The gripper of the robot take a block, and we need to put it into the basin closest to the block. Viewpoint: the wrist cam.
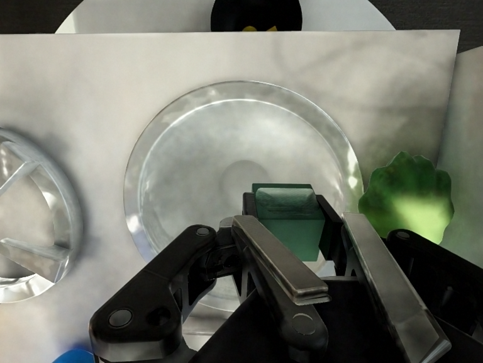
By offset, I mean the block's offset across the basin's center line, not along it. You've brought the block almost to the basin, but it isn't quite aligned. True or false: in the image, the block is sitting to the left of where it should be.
False
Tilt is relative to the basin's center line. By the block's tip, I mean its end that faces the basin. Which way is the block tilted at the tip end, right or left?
Left
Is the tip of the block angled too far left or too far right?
Too far left
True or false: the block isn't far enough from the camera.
True
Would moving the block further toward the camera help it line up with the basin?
No
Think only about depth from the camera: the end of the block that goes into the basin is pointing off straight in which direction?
Toward the camera
